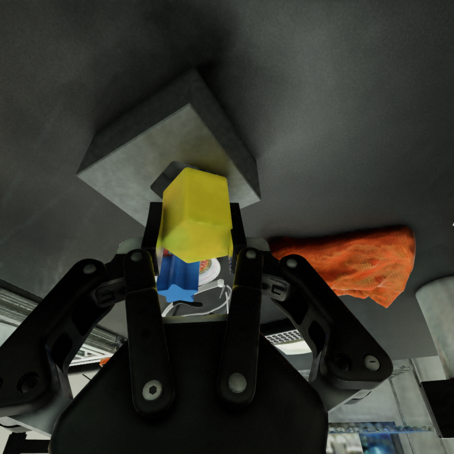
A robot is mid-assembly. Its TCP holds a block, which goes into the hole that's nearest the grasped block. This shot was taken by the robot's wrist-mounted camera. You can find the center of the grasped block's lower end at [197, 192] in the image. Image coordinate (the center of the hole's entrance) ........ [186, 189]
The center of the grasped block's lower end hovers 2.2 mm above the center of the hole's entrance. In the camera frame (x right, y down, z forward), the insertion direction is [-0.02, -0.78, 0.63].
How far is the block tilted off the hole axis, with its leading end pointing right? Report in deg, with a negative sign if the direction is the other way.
-3

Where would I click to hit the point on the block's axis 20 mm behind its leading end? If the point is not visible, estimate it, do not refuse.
[198, 216]

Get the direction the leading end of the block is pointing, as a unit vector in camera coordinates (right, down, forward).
[-0.08, -0.77, 0.63]

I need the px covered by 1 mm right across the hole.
1.6

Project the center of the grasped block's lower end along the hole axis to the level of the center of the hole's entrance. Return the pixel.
[197, 189]

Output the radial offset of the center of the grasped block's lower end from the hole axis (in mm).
7
